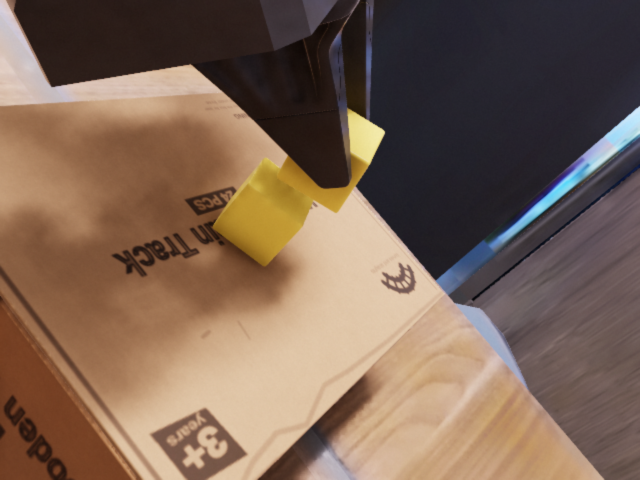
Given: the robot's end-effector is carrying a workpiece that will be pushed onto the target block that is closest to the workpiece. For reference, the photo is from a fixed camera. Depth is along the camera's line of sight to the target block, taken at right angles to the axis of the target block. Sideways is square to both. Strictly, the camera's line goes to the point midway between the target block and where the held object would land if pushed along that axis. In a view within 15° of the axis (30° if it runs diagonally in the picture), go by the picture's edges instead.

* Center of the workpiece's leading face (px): [316, 179]
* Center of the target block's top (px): [283, 189]
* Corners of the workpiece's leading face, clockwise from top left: [297, 145], [354, 179], [336, 215], [275, 178]
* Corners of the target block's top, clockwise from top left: [265, 155], [316, 195], [303, 226], [247, 183]
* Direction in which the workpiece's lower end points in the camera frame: [-0.43, 0.64, 0.63]
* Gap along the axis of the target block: 11.7 mm
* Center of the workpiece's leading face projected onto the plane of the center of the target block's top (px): [297, 199]

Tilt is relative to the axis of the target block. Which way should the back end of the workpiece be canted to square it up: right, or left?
It should be canted right.

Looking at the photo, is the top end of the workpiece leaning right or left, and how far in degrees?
Left, 9.1°

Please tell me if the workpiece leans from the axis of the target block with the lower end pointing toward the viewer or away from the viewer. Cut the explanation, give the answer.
Away

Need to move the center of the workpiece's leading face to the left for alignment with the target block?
Yes

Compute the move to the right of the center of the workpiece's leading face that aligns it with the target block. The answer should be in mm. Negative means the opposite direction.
-6.3
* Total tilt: 13.0°
